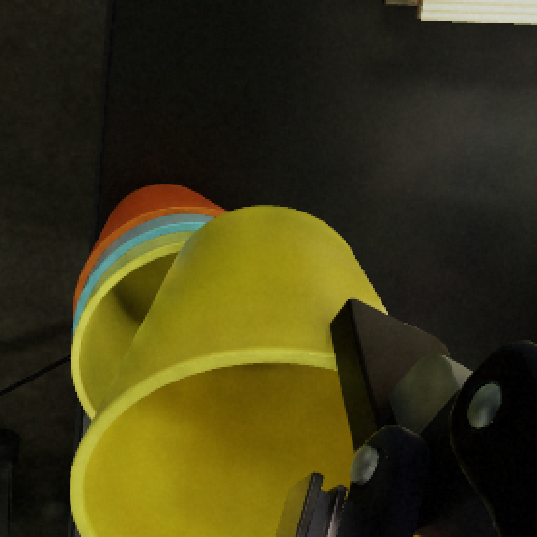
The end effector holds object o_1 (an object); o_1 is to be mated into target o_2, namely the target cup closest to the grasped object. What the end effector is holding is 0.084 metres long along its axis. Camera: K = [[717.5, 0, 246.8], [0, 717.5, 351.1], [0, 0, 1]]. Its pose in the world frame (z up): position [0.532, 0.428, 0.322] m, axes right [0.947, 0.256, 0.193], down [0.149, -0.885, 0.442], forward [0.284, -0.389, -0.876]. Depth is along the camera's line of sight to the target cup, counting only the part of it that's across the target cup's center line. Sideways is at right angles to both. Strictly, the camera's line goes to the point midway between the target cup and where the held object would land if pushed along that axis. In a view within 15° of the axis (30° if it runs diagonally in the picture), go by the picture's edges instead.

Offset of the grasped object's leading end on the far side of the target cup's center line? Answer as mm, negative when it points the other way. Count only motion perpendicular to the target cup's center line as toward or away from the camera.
-18.0
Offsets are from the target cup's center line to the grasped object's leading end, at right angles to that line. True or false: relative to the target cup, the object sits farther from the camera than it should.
False
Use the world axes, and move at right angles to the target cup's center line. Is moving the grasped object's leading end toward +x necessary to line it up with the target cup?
no
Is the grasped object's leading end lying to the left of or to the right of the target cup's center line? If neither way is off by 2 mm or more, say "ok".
right
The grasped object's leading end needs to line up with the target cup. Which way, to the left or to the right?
left
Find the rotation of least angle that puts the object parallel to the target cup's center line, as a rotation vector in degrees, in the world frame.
[-12, 9, 0]
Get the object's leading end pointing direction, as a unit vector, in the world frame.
[0.15, 0.21, -0.97]
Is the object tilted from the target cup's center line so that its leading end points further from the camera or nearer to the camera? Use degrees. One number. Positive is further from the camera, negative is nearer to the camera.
-5
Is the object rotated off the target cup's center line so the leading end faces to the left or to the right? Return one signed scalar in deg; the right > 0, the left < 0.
14
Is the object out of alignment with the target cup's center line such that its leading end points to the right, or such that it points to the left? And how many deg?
right, 14 degrees
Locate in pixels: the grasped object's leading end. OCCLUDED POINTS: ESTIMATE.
(265, 291)
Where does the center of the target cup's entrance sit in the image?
(200, 362)
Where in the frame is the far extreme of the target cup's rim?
(240, 449)
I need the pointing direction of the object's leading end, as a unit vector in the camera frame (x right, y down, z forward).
[0.01, -0.59, 0.81]
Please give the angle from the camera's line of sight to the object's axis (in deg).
31 degrees
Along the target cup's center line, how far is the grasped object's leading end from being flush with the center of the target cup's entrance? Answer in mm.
9.1 mm
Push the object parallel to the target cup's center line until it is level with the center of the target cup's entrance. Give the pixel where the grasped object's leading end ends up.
(258, 280)
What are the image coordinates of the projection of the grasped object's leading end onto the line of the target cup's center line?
(204, 375)
